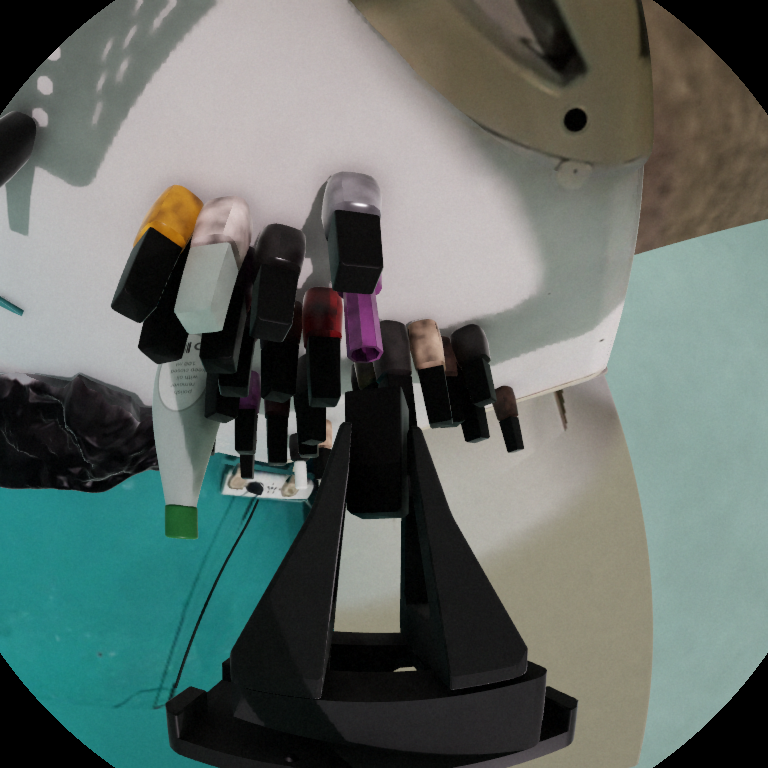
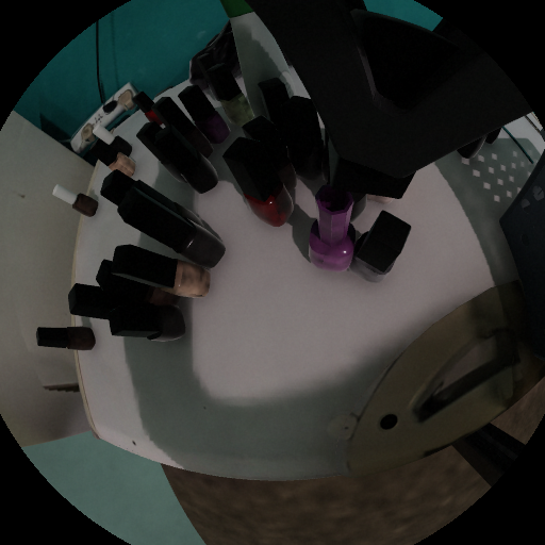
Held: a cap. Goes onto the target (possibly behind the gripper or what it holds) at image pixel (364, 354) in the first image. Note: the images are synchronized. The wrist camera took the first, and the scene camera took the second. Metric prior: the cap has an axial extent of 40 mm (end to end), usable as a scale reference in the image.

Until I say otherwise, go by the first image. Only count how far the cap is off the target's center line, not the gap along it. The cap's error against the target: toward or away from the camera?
Toward

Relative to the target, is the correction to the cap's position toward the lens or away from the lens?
Away from the lens

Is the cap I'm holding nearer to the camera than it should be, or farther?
It's nearer than it should be.

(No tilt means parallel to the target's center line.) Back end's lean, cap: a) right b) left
b

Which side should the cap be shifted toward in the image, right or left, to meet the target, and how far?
Left, 3.1 mm

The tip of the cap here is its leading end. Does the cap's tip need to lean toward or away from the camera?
It needs to lean toward the camera.

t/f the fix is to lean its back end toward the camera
false
